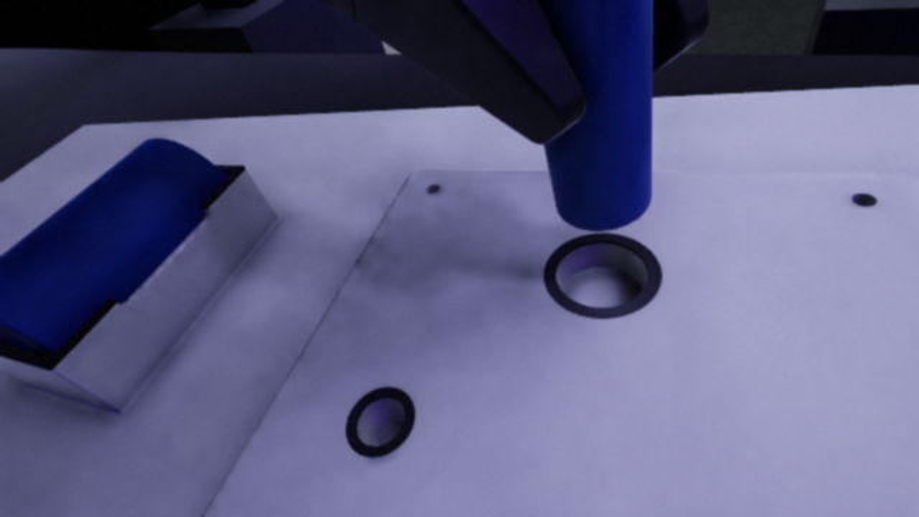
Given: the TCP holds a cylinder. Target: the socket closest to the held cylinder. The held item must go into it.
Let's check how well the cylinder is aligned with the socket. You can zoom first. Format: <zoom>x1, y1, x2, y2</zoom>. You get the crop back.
<zoom>330, 0, 840, 510</zoom>
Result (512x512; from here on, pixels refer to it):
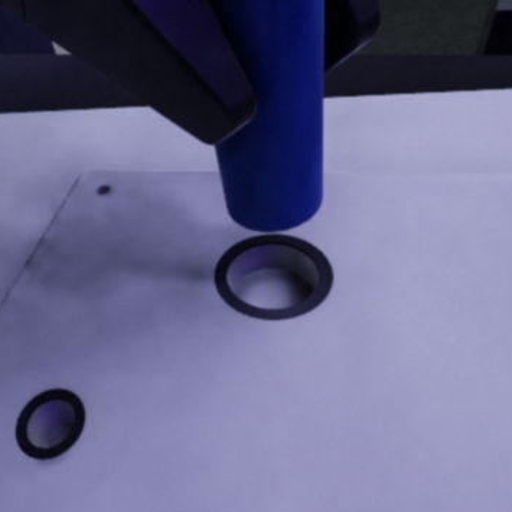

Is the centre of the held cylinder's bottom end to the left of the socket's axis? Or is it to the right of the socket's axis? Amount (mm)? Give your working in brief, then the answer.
Bottom at [273, 200], socket at [271, 273]
Gap along the axis ≈ 15.3 mm
Pushed straight in, it lands at [274, 259]
Its miss has a component of 2.9 px to the right
Scale that way ≈ 5.32 px/mm
Offset = 2.9 / 5.32 = 0.5 mm
Answer: Right, 0.5 mm

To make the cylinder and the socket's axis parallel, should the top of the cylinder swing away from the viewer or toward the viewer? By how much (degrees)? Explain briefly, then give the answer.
If it were straight, the cylinder would be seen about 50° from end-on
It's seen about 47° from end-on
Its top leans 50 - 47 = 3° toward the viewer, so its bottom points away from the viewer
Answer: Away, 3 deg

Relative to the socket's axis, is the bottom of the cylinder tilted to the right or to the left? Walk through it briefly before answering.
Bottom at [273, 200]
30 mm back along its center line: [256, 31]
If it were straight, that would be at [270, 24]
The difference has a component of 14.1 px to the left
At about 8.08 px/mm, that's 14.1 / 8.08 = 1.7 mm
Its top leans asin(1.7 / 30) = 3° that way, so its bottom points to the right
Answer: Right

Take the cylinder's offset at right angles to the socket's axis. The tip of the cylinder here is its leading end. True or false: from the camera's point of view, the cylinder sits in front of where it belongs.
False

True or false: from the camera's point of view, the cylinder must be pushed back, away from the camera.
False
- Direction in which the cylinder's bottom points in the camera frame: [0.29, 0.64, 0.71]
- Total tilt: 4 deg
